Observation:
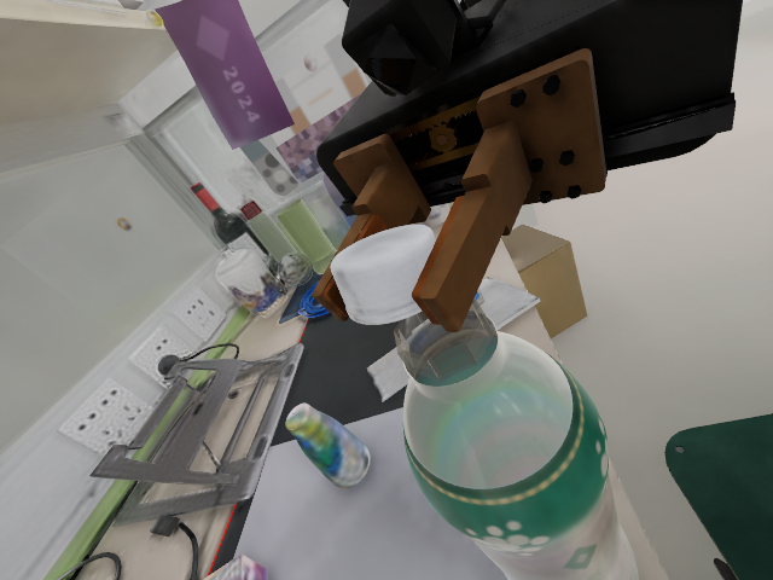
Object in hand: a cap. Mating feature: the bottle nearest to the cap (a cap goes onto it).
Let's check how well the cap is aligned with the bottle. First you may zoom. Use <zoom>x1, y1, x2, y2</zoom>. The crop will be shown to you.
<zoom>310, 180, 560, 430</zoom>
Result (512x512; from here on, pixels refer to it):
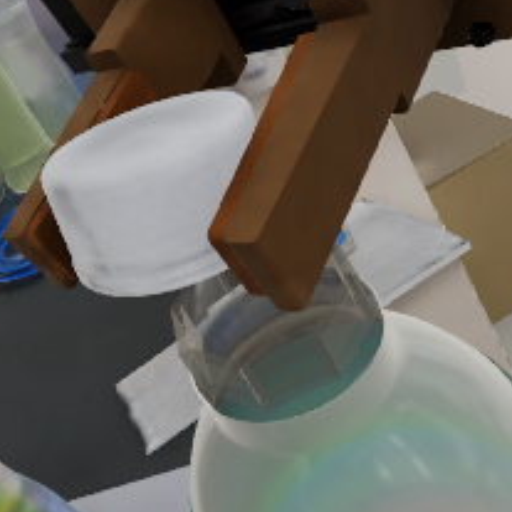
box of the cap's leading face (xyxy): [78, 184, 286, 299]
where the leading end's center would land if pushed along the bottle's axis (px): (194, 259)
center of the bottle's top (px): (257, 291)
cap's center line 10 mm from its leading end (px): (155, 171)
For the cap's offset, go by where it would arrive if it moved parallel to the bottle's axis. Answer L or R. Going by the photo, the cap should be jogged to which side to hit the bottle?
R
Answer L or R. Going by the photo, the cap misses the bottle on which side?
L
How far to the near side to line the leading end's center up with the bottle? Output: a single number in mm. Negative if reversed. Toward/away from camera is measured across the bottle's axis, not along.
13.6
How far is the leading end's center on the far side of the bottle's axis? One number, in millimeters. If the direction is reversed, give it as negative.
13.6
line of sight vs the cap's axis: 66 degrees
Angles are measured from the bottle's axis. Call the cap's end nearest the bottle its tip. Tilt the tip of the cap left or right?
Right
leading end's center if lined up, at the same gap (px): (242, 264)
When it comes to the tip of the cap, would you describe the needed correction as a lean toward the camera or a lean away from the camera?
Away
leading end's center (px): (179, 235)
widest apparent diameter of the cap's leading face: 219 px
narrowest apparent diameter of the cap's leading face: 91 px
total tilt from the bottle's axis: 12 degrees
